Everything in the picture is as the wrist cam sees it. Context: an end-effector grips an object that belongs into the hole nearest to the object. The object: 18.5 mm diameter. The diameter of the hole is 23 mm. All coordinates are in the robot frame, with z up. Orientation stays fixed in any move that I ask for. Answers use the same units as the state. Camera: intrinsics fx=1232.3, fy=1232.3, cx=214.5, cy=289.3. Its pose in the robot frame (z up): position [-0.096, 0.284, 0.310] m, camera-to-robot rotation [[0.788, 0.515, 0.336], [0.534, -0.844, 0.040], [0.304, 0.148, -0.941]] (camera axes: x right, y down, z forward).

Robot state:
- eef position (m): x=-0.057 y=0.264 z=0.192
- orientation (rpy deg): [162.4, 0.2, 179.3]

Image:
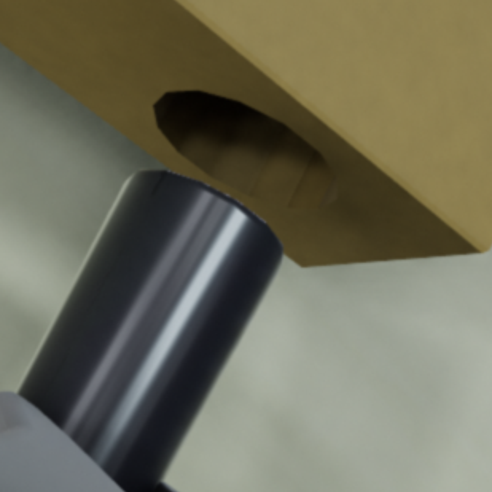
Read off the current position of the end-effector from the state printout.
x=-0.057 y=0.264 z=0.192

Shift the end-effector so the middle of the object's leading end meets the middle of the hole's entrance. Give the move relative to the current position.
x=0.002 y=0.009 z=-0.008
